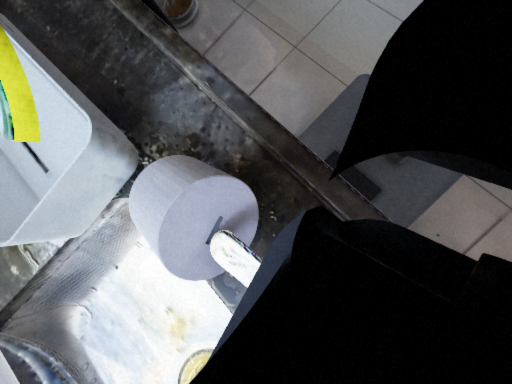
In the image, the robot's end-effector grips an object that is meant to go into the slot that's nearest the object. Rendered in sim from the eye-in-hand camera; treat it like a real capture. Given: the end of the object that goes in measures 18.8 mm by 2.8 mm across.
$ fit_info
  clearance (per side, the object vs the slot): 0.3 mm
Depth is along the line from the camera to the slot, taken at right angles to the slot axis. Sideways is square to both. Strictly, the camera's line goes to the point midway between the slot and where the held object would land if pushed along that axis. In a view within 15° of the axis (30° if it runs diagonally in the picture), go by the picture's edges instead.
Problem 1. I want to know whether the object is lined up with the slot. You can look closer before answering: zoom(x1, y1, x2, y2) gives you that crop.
zoom(190, 190, 290, 290)
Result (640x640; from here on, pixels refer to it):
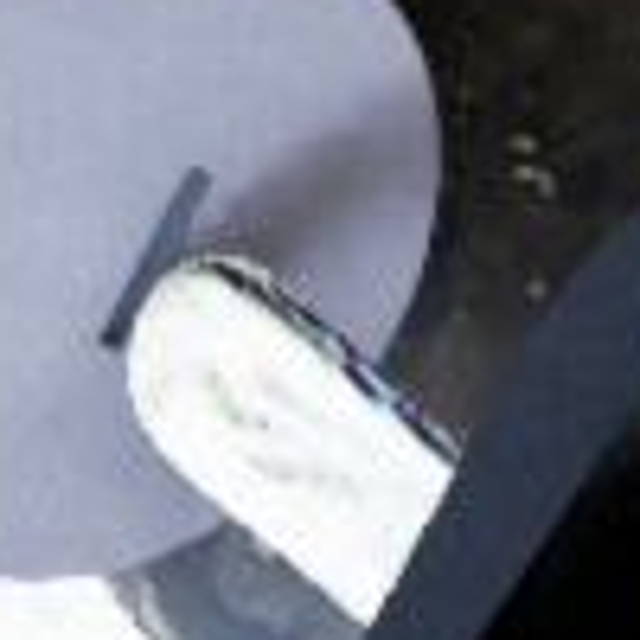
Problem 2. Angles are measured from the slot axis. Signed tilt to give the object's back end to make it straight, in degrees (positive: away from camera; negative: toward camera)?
-5°
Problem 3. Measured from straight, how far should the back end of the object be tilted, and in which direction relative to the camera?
5°, toward the camera
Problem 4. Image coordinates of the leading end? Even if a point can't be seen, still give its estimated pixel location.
(150, 304)
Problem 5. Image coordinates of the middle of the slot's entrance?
(156, 258)
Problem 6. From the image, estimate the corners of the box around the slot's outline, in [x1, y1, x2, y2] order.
[99, 167, 212, 349]
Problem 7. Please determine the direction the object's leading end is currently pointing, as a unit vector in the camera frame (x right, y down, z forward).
[-0.64, -0.35, 0.68]
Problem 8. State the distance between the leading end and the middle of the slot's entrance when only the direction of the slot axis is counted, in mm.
1.2
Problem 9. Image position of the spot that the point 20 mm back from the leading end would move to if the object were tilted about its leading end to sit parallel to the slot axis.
(262, 402)
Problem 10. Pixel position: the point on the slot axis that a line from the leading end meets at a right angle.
(162, 263)
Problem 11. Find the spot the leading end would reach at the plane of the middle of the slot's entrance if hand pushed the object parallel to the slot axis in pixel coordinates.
(144, 299)
